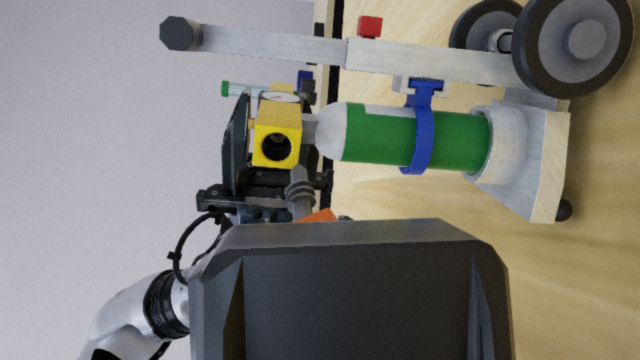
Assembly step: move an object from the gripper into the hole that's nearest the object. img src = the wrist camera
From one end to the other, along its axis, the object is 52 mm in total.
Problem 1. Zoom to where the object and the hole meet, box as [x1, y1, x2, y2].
[240, 80, 380, 220]
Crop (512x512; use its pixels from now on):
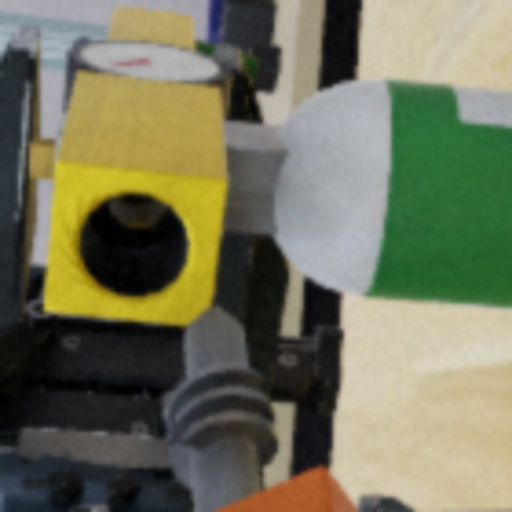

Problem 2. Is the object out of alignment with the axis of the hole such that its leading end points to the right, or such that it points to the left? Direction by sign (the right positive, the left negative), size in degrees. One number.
-1

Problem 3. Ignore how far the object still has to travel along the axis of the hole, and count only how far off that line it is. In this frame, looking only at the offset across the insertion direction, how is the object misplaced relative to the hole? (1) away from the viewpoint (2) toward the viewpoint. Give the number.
1

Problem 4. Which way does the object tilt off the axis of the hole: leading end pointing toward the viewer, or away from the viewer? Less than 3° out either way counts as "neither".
toward

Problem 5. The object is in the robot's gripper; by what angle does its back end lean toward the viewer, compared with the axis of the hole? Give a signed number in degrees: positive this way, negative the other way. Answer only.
-15
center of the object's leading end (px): [212, 313]
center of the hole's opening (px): [133, 247]
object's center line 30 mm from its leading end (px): [226, 491]
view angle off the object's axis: 38°
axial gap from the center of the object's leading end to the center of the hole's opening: 2.9 mm
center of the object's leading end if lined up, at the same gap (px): [133, 256]
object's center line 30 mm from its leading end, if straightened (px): [221, 429]
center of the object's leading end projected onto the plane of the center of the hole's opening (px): [212, 303]
